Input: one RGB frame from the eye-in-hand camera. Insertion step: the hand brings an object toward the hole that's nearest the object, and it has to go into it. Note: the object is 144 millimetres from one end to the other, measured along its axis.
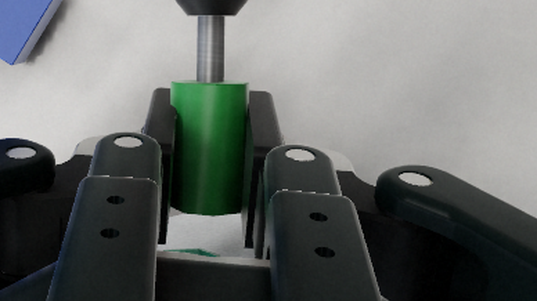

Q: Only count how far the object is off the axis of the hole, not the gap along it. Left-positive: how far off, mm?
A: -11 mm
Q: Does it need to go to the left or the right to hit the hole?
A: left
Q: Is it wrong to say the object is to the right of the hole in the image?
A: No
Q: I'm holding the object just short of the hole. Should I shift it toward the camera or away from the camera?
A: I should shift it toward the camera.
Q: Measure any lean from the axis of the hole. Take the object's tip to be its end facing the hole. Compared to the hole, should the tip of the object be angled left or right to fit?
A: Right.
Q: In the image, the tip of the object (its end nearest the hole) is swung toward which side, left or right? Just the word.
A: left
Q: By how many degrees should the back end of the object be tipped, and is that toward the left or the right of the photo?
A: 9°, toward the left.
